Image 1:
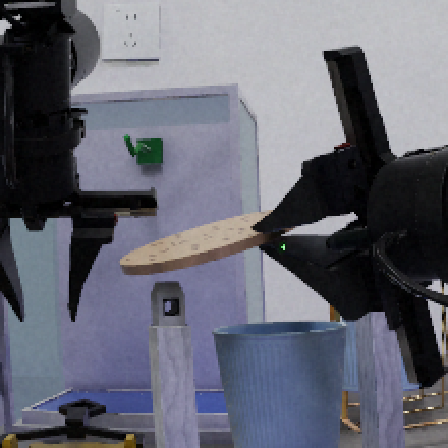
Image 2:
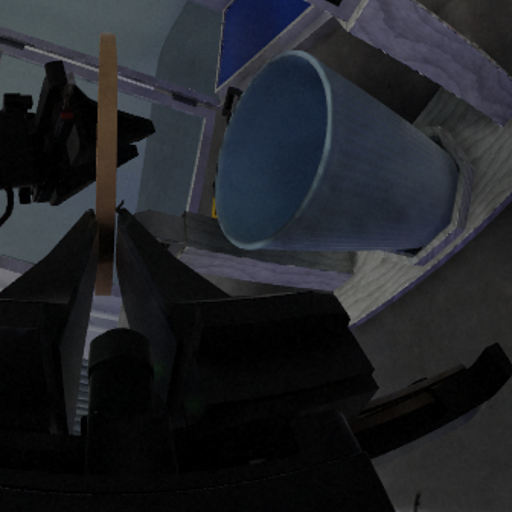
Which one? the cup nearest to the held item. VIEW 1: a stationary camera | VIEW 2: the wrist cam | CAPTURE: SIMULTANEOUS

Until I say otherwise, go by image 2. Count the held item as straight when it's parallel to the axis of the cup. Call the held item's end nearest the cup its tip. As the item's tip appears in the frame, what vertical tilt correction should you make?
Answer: Tip tilted down
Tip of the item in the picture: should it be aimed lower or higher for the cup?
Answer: lower
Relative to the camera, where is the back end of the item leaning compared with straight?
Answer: Away from the camera
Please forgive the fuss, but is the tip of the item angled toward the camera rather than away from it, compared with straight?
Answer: Yes
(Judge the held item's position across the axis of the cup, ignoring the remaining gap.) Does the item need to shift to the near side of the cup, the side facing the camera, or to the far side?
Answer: near
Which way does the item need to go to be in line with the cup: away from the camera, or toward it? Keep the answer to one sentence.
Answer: It needs to go toward the camera.
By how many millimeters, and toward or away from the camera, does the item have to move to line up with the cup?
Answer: 30.0 mm toward the camera.
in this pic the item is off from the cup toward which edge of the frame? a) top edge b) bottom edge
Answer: b
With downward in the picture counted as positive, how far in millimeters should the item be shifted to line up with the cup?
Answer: -24.8 mm
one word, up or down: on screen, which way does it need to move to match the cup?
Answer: up
